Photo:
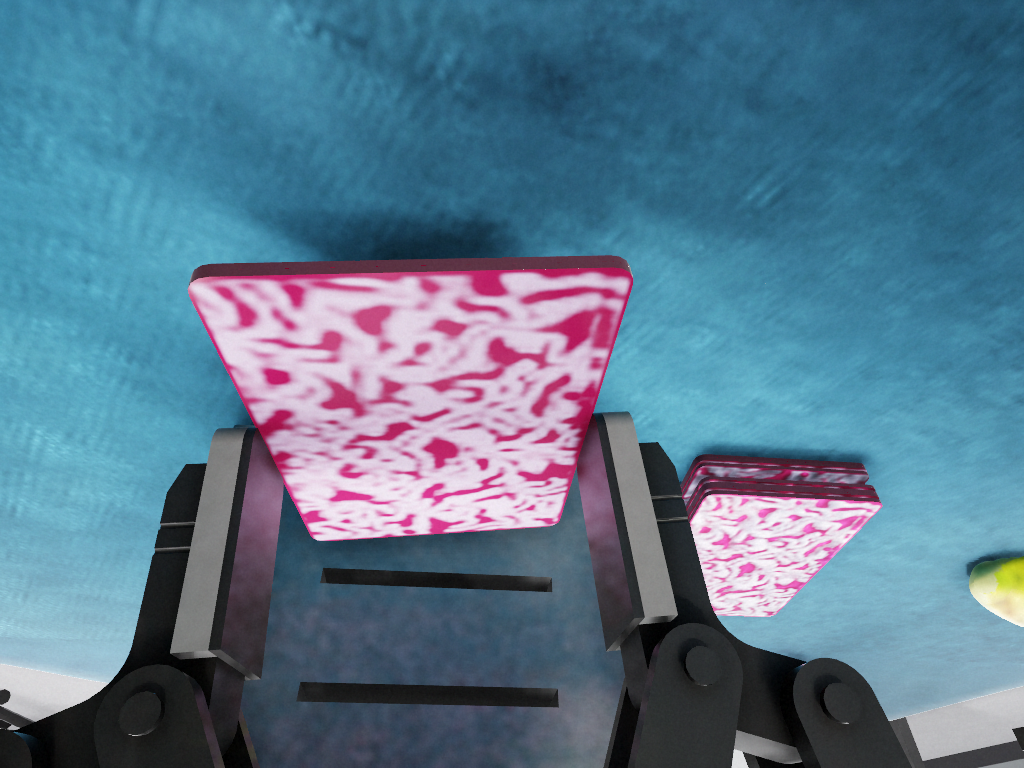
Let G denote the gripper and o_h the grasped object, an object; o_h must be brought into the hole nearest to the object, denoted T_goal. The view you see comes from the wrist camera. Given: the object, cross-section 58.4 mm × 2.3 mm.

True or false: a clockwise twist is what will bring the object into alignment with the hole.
True
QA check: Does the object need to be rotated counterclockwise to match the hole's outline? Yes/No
No
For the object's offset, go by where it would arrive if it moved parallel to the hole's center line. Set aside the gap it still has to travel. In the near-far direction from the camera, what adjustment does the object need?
Move it nearer the camera.
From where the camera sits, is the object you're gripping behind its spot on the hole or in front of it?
Behind
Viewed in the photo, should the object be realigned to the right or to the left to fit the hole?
Right
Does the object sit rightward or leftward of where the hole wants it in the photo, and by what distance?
Leftward, 0.8 mm
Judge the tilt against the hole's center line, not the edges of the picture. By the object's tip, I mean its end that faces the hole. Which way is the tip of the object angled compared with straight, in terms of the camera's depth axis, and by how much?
Away from the camera, 8°
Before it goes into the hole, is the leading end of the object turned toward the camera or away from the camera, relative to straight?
away
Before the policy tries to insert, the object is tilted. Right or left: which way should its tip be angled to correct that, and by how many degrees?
Left, 3 degrees
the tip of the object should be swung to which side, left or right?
left
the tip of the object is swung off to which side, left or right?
right
